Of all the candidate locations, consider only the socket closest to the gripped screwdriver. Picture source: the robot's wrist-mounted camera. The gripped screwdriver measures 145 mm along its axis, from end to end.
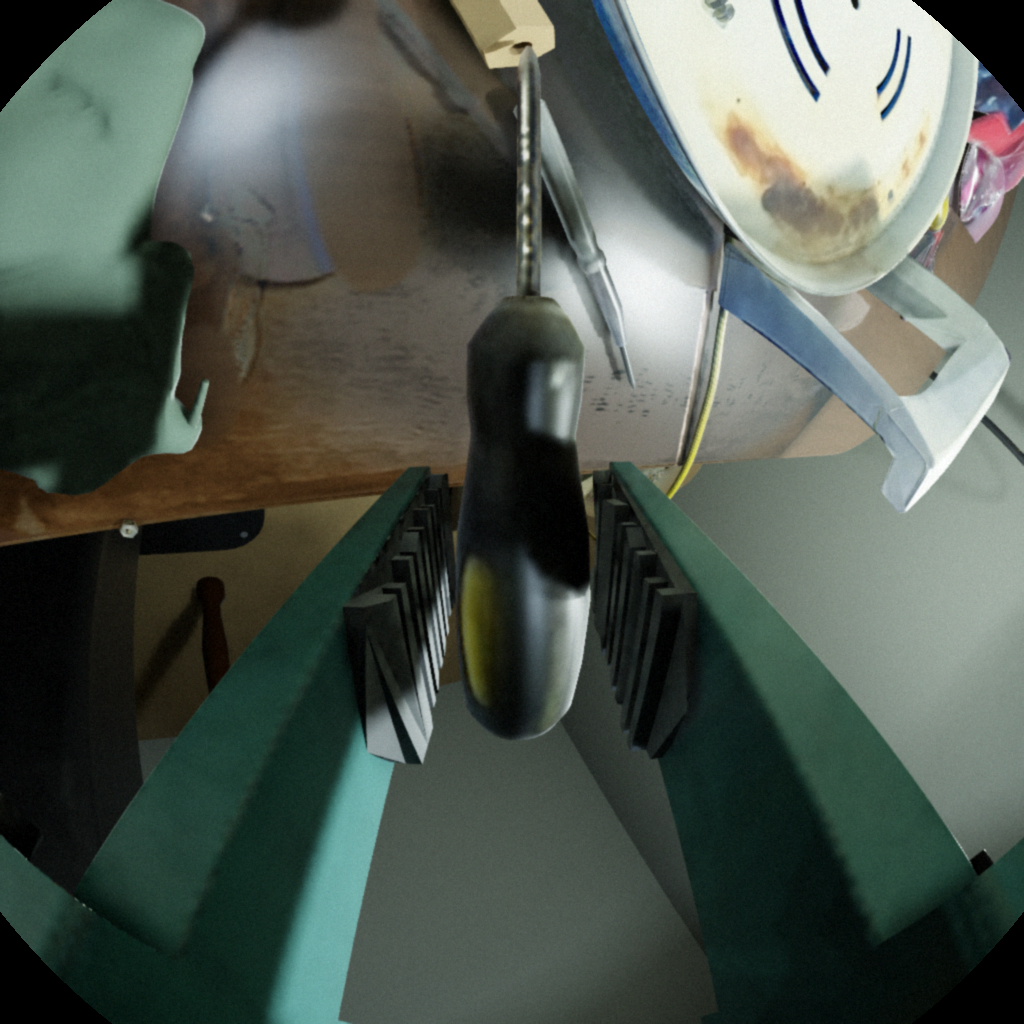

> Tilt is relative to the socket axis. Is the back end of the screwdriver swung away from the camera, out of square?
No
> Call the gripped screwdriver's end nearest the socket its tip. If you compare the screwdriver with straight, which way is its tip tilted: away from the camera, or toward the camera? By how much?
Away from the camera, 12 degrees
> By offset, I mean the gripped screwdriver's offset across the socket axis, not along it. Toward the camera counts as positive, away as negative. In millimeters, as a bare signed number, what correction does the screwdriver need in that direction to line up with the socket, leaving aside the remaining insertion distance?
-3.6
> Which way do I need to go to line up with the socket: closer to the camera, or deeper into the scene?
Deeper into the scene.
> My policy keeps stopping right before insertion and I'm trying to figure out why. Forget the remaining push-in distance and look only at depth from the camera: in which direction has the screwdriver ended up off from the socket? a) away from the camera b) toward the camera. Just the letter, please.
b
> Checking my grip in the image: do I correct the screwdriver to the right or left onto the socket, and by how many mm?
Left, 1.5 mm
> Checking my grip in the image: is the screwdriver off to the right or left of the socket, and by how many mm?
Right, 1.5 mm
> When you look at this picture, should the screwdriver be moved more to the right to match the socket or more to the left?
left
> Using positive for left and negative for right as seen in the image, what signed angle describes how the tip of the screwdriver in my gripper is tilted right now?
-20°
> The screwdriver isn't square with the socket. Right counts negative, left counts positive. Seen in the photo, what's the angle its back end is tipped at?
20°
